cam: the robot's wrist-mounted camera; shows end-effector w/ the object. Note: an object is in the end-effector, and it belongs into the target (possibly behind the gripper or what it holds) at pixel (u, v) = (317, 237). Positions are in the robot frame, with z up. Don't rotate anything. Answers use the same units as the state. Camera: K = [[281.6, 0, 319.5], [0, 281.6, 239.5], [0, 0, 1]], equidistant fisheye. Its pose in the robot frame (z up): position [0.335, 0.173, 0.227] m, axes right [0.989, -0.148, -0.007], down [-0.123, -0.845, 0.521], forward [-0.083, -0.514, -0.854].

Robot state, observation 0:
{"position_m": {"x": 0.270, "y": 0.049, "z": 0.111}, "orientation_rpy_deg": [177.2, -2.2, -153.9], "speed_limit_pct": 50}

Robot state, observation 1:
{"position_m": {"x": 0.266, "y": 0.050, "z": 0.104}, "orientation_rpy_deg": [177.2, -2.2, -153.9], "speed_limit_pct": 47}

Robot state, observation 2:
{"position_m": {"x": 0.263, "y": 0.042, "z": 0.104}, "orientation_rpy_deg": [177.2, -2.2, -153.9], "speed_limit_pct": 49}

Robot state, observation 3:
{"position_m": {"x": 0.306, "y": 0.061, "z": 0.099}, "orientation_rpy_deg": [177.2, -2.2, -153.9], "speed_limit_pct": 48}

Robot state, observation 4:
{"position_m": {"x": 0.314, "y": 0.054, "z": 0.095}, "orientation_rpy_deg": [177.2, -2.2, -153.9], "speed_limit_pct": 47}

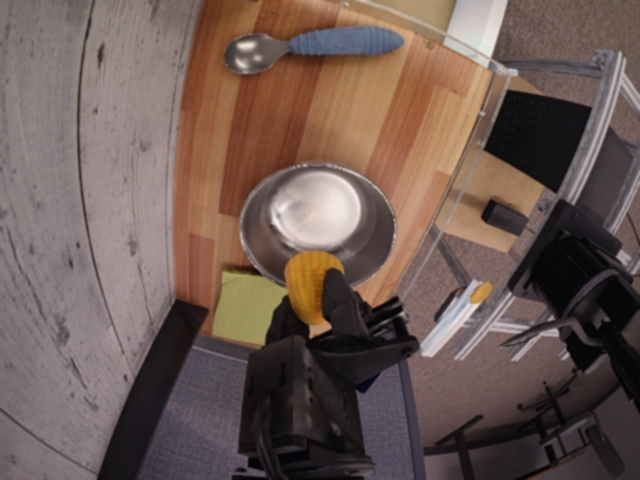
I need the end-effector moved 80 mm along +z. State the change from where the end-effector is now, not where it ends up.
{"x": 0.000, "y": 0.000, "z": 0.080}
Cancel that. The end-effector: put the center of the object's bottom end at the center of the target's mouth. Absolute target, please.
{"x": 0.318, "y": 0.066, "z": 0.067}
